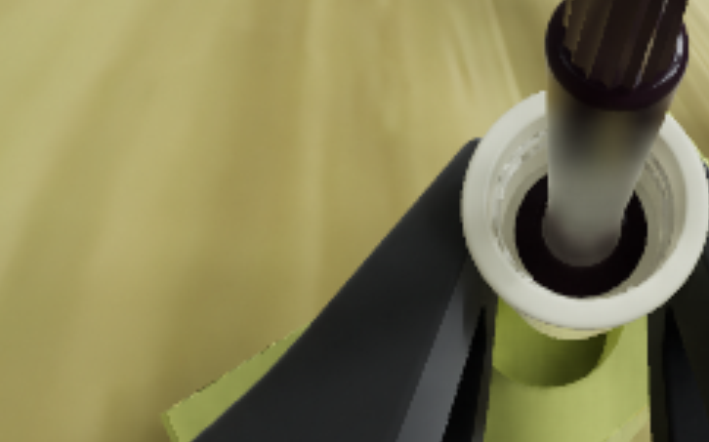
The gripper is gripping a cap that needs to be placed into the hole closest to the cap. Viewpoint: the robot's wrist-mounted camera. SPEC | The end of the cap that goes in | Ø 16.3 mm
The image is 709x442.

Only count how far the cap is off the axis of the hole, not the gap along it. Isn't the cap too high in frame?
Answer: Yes

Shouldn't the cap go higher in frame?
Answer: No

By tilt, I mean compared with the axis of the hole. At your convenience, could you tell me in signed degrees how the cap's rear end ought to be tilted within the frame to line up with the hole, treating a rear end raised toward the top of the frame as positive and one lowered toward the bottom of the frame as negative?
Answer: +6°

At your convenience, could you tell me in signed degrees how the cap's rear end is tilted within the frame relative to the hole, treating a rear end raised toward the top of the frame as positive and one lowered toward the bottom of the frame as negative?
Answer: -6°

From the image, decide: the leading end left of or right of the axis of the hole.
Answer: Right

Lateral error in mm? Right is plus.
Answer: 2.2 mm

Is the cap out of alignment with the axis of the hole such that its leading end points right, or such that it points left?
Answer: Right
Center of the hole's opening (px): [549, 303]
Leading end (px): [572, 271]
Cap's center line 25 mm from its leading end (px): [579, 236]
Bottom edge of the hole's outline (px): [545, 388]
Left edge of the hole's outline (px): [470, 300]
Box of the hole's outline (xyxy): [470, 227, 625, 387]

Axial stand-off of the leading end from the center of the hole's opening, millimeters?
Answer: Hard to tell from nearly end-on: about 5 to 16 mm. A side view would help.
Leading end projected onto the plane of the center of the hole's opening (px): [567, 284]
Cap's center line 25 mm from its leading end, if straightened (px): [595, 209]
